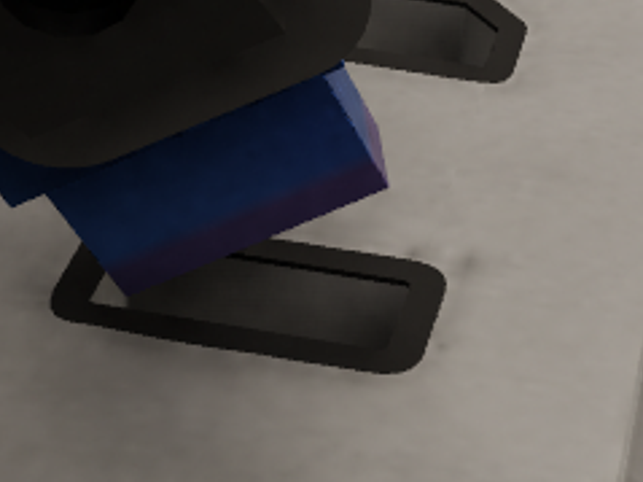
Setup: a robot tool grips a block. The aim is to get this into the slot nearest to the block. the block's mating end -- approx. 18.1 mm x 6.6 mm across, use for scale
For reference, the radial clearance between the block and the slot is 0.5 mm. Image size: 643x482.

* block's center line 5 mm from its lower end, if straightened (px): (253, 145)

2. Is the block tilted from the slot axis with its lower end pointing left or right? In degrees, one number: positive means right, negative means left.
26

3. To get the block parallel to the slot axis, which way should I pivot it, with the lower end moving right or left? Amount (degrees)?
left, 26°
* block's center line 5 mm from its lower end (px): (217, 155)

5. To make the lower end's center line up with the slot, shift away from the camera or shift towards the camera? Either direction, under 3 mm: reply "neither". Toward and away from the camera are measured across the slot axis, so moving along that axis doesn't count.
neither
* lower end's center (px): (254, 211)
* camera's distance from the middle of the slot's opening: 12.4 cm

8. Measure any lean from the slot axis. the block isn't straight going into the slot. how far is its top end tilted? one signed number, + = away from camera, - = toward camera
-4°

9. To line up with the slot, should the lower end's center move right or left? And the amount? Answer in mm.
left, 0.2 mm
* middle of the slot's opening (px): (251, 291)

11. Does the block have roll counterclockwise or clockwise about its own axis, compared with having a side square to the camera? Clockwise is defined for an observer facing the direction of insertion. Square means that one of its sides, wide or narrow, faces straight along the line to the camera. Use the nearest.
clockwise
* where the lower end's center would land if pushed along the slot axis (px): (254, 288)

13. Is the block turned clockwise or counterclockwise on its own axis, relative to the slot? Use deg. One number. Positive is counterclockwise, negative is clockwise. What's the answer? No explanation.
18
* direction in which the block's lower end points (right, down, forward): [0.34, 0.67, 0.66]
